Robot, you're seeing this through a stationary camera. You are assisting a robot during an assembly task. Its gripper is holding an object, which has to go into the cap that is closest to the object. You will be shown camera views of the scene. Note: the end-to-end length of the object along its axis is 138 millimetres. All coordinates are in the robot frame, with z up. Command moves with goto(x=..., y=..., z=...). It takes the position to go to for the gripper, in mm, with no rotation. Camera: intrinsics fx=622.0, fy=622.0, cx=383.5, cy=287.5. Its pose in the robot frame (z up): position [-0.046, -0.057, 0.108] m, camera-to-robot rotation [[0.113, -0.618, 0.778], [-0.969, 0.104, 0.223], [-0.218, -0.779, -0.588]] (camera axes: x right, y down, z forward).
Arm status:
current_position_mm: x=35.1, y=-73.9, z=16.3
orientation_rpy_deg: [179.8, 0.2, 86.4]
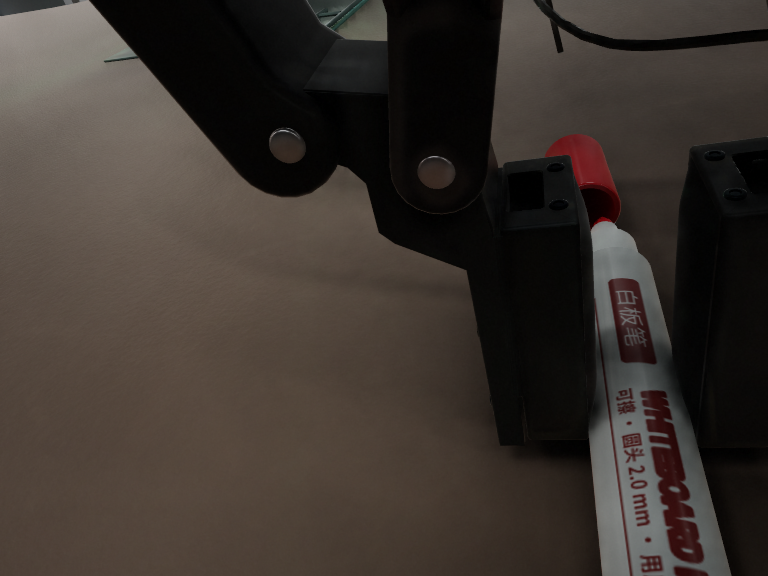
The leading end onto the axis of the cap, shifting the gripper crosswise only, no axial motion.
goto(x=35.1, y=-70.5, z=18.0)
